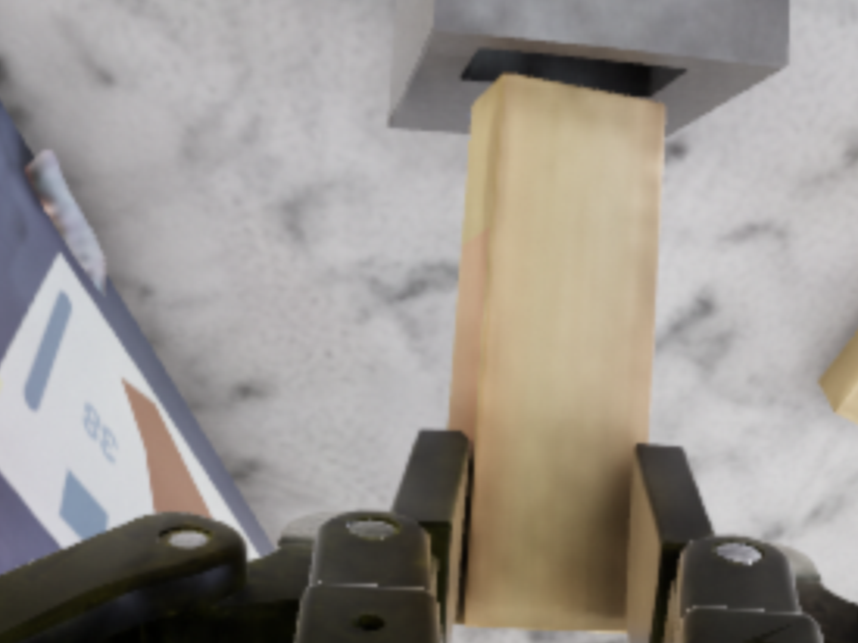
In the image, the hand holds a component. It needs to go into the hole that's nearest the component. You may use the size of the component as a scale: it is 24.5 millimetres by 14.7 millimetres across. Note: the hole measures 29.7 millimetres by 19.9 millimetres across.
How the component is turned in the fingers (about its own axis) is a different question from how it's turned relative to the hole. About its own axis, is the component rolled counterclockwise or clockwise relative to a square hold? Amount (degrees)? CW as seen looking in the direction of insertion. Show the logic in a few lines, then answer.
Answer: Across its leading end, its midline runs from (486, 87) to (645, 117)
Square in the fingers, that would run from (482, 96) to (653, 108)
So it's rolled about 18° clockwise
So: 18 degrees clockwise

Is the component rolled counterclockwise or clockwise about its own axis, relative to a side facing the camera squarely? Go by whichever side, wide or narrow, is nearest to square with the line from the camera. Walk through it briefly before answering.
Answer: Across its leading end, its midline runs from (486, 87) to (645, 117)
Square to the camera, that would run from (482, 97) to (653, 108)
So it's rolled about 20° clockwise
So: clockwise

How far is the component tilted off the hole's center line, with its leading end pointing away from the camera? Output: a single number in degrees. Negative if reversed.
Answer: 7

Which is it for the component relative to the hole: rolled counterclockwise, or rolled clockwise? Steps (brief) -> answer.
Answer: Across its leading end, its midline runs from (486, 87) to (645, 117)
Matched to the hole, that would run from (484, 91) to (650, 113)
So it's rolled about 8° clockwise
So: clockwise

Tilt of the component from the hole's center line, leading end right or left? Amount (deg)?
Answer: 1 degree right

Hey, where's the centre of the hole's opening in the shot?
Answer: (570, 73)

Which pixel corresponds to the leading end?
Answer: (568, 102)

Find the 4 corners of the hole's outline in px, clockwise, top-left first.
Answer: (478, 47), (689, 69), (649, 97), (458, 79)

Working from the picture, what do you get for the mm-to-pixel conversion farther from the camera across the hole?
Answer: 1.6

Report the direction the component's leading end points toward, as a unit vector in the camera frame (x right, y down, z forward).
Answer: [0.07, -0.99, 0.10]

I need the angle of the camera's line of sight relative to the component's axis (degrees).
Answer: 70

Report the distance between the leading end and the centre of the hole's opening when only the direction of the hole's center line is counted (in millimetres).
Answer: 4.4

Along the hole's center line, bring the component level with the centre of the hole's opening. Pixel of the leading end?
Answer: (569, 72)

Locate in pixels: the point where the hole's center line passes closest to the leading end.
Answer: (568, 102)

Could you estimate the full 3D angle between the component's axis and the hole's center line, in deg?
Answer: 7
